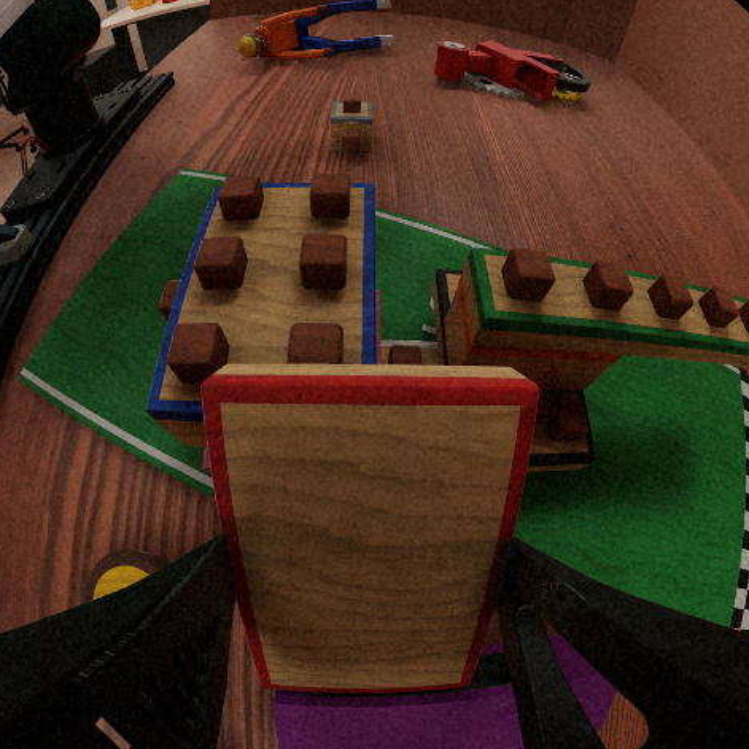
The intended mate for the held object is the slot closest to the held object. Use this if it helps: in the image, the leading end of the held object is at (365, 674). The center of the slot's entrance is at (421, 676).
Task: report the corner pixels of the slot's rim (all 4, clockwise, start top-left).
(322, 662), (507, 652), (524, 680), (319, 695)
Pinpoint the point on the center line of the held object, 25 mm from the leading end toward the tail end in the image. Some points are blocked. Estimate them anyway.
(366, 626)
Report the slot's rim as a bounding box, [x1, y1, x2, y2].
[319, 652, 524, 695]
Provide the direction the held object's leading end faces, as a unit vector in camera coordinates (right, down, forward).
[-0.02, 0.96, 0.28]
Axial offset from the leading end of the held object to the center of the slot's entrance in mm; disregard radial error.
4.0 mm
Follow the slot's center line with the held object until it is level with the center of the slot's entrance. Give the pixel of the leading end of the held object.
(365, 683)
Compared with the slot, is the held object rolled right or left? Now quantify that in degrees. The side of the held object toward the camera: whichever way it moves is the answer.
1 deg left
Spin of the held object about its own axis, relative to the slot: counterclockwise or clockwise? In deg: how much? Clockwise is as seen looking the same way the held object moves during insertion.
1 deg clockwise
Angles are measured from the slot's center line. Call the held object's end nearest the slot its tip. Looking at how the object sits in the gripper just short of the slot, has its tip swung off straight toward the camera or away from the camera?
Its tip has swung 16° away from the camera.
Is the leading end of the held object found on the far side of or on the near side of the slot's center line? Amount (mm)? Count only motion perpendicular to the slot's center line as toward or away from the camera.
4.8 mm to the near side
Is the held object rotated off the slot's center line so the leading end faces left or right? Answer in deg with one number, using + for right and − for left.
-1
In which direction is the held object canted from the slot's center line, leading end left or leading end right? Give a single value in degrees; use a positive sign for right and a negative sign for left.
-1
